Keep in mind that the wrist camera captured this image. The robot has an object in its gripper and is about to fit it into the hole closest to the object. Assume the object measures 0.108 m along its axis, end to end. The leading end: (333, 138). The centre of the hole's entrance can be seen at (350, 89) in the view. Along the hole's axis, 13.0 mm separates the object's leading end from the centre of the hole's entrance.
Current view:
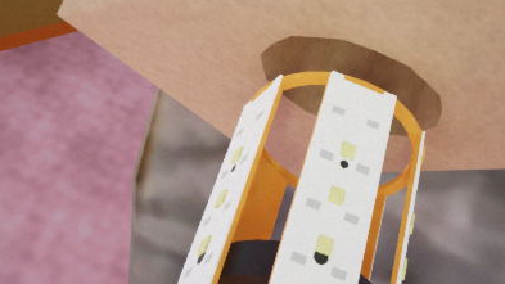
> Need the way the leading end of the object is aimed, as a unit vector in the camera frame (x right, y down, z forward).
[0.22, -0.67, 0.71]
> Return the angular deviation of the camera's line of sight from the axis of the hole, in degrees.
64 degrees
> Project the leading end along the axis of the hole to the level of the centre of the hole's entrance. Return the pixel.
(351, 86)
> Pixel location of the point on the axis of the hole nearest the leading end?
(332, 140)
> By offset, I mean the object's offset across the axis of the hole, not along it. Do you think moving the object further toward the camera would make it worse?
Yes
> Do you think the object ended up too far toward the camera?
Yes
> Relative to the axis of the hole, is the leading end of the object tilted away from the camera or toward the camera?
away
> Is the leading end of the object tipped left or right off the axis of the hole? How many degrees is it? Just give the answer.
left, 3 degrees
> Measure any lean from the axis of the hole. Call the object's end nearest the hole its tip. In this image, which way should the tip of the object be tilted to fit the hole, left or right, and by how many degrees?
Right, 3 degrees
